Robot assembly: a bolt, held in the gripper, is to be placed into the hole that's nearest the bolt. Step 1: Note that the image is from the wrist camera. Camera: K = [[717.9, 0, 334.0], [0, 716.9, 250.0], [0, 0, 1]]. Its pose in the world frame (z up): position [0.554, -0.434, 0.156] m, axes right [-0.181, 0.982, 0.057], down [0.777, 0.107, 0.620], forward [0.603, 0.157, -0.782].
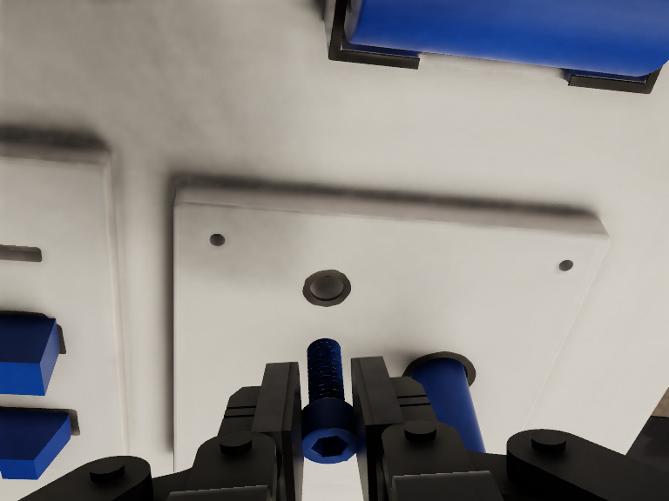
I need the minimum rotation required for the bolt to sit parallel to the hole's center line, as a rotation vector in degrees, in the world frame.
[0, 0, 0]
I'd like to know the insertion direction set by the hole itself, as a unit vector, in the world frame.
[0.00, 0.00, -1.00]
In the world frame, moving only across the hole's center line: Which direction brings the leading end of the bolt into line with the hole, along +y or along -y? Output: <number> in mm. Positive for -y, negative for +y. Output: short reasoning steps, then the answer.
Move right ≈ 1.9 mm, along [-0.22, 0.97, 0.00]
Move farther from the camera ≈ -1.6 mm, along [0.97, 0.22, 0.00]
y: 1.9 × 0.97 + -1.6 × 0.22 = 1.5 mm
Answer: -1.5
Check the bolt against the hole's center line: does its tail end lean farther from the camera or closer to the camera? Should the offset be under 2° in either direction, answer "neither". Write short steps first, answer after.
Leading end at (323, 348)
20 mm back along its center line: (327, 414)
If it were straight, that would be at (327, 415)
The difference has a component of 0.2 px closer to the camera
At about 2.92 px/mm, that's 0.2 / 2.92 = 0.1 mm
Its tail end leans asin(0.1 / 20) = 0° that way
Answer: neither
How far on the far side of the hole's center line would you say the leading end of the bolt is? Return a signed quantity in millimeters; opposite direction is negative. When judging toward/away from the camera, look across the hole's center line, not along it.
1.6
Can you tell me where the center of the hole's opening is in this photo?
(327, 288)
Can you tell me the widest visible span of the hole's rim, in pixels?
34 px
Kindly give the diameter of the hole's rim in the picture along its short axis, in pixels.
25 px
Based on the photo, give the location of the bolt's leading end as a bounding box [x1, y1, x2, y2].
[306, 336, 340, 360]
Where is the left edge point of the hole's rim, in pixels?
(310, 289)
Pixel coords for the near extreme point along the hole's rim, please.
(326, 275)
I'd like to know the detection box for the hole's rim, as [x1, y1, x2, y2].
[310, 275, 343, 301]
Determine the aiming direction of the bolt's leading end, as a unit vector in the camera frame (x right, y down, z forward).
[-0.06, -0.62, 0.78]
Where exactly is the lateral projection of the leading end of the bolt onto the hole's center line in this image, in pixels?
(331, 343)
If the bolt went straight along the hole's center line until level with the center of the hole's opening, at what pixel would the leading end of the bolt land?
(320, 293)
